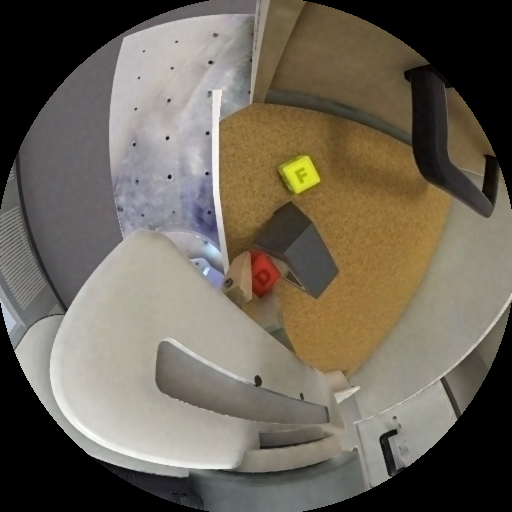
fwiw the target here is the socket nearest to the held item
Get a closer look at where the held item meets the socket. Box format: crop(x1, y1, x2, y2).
crop(220, 200, 340, 320)
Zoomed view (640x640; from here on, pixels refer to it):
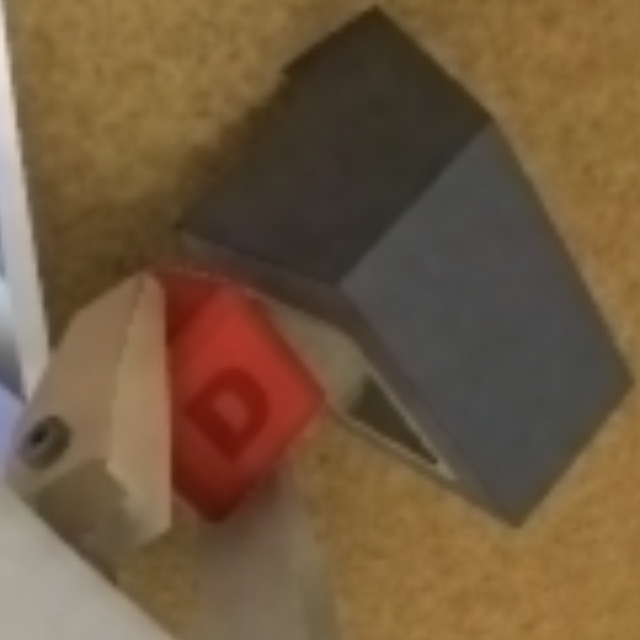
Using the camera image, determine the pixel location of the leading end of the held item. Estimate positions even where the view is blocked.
(243, 325)
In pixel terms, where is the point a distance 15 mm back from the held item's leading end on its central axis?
(193, 381)
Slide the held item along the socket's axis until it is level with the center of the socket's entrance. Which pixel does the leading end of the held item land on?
(265, 303)
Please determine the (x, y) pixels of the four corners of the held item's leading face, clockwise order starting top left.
(156, 259), (238, 276), (335, 396), (246, 365)
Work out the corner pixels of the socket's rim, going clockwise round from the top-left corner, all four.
(240, 291), (343, 338), (445, 471), (338, 410)
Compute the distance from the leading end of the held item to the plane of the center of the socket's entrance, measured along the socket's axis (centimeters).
0.6 cm
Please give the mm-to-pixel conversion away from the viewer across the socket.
1.0
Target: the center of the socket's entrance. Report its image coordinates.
(340, 379)
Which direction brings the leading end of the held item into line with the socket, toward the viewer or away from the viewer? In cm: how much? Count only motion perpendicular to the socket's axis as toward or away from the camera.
Unclear from this view: somewhere between 0.2 cm toward and 2.0 cm away. A closer look or another angle would help.
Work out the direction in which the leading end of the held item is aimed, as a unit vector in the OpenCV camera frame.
[0.66, -0.71, 0.25]
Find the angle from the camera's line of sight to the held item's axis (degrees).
75 deg
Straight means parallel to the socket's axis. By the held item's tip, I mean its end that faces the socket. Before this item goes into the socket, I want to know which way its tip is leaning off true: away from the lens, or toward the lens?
Away from the lens
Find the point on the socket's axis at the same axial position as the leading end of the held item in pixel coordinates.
(319, 402)
